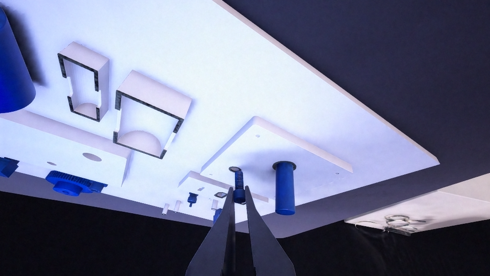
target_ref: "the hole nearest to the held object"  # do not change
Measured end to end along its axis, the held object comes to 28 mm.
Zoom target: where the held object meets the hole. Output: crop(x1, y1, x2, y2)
crop(200, 130, 300, 230)
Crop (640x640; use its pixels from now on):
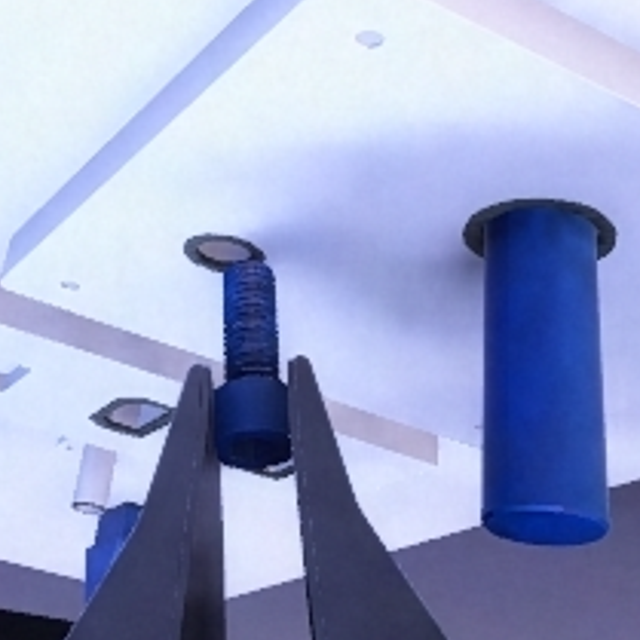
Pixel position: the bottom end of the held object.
(249, 275)
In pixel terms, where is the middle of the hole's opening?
(223, 254)
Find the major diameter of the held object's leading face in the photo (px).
53
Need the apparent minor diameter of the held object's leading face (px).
29
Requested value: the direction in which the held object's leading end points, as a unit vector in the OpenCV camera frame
[-0.05, -0.73, 0.68]
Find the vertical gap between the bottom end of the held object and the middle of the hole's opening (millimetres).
5.5
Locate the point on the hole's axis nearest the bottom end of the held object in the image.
(219, 286)
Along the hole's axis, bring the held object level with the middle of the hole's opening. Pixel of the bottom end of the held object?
(253, 243)
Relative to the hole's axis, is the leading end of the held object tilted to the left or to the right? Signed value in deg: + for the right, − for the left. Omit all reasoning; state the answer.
-8
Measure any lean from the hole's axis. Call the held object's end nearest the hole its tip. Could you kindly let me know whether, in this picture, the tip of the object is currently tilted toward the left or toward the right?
The tip is tilted toward the left.
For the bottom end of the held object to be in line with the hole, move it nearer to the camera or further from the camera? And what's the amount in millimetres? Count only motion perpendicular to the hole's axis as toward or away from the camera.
5.1 mm further
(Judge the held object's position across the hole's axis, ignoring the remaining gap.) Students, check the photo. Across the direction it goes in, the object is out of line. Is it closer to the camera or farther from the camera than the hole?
Closer
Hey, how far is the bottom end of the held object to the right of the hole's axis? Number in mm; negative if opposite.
4.3
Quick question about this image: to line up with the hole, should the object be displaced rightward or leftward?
It should be displaced leftward.
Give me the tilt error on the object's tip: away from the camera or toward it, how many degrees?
Away from the camera, 7°
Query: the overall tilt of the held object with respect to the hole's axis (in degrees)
11
